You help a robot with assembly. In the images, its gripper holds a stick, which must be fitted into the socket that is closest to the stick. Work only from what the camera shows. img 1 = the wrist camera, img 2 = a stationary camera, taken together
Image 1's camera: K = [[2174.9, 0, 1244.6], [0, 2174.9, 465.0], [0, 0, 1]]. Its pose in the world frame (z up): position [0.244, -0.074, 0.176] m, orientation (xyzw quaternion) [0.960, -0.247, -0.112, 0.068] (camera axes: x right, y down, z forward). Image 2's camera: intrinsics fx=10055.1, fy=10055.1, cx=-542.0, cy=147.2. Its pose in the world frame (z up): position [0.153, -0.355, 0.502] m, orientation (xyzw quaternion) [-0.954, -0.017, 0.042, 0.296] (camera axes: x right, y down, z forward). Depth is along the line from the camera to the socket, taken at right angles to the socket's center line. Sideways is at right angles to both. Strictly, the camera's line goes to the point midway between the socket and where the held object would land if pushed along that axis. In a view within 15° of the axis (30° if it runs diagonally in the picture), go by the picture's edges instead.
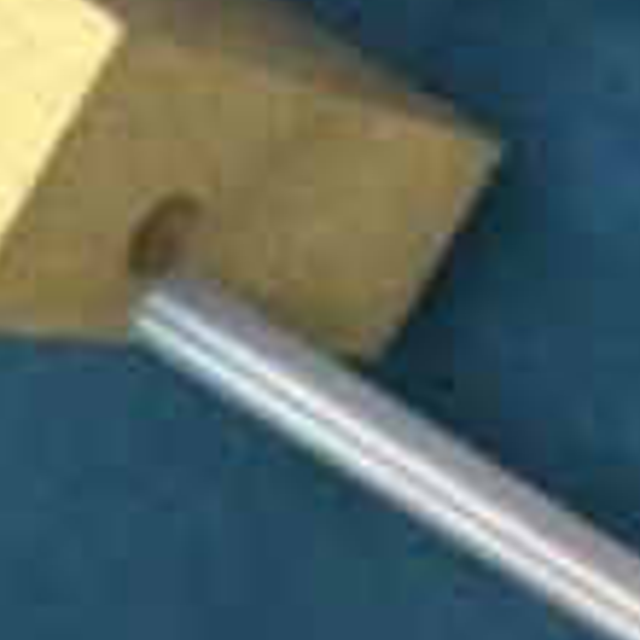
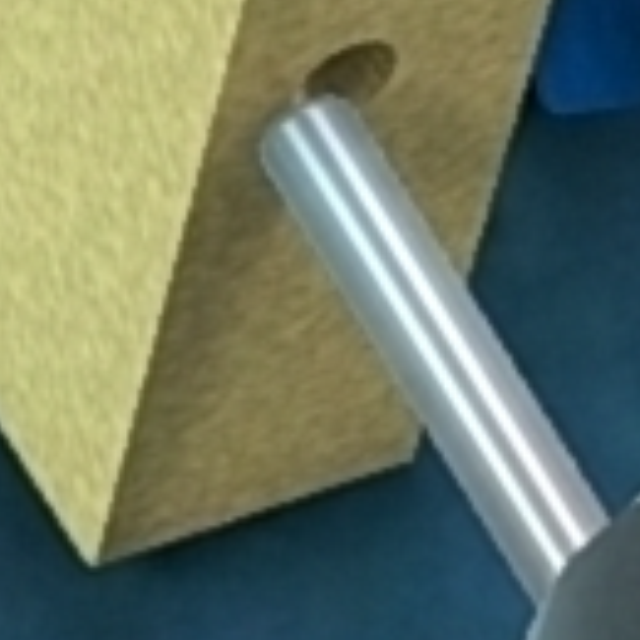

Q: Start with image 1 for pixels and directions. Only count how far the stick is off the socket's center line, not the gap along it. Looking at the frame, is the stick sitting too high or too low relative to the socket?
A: Too low
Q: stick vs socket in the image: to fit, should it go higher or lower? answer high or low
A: high
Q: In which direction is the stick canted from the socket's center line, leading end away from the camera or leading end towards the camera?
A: towards
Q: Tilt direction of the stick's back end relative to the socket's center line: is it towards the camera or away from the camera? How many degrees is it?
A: 3 deg away
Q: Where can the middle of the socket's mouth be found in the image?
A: [163, 233]
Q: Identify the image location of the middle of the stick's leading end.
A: [153, 298]
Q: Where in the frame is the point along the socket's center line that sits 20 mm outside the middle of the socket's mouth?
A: [402, 388]
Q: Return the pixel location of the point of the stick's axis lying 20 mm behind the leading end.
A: [399, 454]
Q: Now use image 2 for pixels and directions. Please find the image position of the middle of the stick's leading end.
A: [300, 123]
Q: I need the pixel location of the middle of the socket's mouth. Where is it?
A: [344, 82]
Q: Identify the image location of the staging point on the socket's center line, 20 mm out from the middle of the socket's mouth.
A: [522, 346]
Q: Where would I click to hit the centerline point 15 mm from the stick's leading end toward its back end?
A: [429, 331]
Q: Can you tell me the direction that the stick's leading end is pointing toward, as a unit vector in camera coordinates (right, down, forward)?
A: [-0.43, -0.76, 0.50]
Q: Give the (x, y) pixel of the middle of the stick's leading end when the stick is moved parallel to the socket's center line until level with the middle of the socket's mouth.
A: [283, 97]
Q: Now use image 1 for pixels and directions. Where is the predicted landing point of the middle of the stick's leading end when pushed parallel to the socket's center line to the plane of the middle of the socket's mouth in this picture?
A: [130, 282]
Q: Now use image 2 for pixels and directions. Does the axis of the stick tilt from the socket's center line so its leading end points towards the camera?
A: yes
